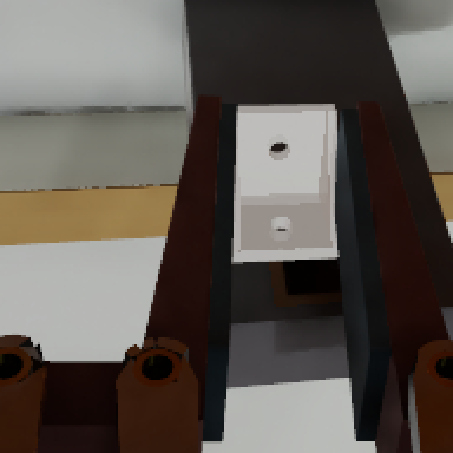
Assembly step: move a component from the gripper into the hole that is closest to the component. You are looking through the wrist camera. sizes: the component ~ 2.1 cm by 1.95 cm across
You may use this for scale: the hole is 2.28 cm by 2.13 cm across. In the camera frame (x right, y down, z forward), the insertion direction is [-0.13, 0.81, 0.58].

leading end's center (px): [279, 227]
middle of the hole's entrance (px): [336, 248]
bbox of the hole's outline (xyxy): [274, 205, 401, 295]
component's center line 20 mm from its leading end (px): [287, 141]
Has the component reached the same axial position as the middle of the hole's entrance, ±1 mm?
no
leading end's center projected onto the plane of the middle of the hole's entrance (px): [276, 253]
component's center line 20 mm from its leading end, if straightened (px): [287, 154]
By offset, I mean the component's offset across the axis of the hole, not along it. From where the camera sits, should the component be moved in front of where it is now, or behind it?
behind
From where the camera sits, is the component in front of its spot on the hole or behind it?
in front
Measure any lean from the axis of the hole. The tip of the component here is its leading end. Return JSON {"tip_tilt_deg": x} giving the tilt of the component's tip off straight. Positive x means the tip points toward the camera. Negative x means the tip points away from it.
{"tip_tilt_deg": 10.6}
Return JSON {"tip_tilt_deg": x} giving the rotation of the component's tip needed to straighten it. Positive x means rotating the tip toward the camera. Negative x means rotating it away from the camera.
{"tip_tilt_deg": -10.6}
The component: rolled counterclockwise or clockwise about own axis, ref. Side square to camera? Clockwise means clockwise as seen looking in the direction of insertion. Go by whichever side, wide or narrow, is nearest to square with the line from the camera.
counterclockwise
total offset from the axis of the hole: 12 mm
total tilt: 10.7°
